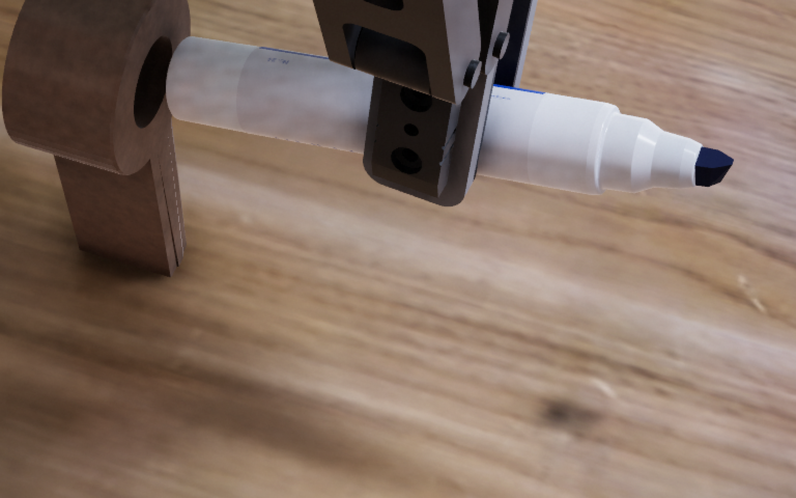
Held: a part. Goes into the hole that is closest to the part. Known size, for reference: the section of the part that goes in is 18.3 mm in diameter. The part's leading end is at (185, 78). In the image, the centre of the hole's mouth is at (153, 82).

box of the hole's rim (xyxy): [133, 35, 172, 128]
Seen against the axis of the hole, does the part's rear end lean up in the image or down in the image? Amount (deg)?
6° up
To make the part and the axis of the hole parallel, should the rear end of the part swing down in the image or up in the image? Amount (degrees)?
6° down
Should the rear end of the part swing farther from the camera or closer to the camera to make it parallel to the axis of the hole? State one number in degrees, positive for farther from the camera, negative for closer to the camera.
+10
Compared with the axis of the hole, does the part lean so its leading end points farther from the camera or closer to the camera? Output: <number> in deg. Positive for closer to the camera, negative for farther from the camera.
-10
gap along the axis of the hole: 5.9 mm
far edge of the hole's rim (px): (167, 85)
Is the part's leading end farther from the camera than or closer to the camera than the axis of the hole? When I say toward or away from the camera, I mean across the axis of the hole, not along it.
farther
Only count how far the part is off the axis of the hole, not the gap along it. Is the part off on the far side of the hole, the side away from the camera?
Yes
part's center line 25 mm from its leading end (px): (291, 96)
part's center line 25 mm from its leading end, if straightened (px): (294, 109)
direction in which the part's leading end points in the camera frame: [-0.93, -0.18, 0.33]
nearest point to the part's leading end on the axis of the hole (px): (178, 89)
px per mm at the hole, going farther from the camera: 1.5
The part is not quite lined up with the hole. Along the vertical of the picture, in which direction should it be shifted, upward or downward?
Downward
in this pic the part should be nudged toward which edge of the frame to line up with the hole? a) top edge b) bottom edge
b
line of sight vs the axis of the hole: 72°
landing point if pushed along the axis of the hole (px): (160, 70)
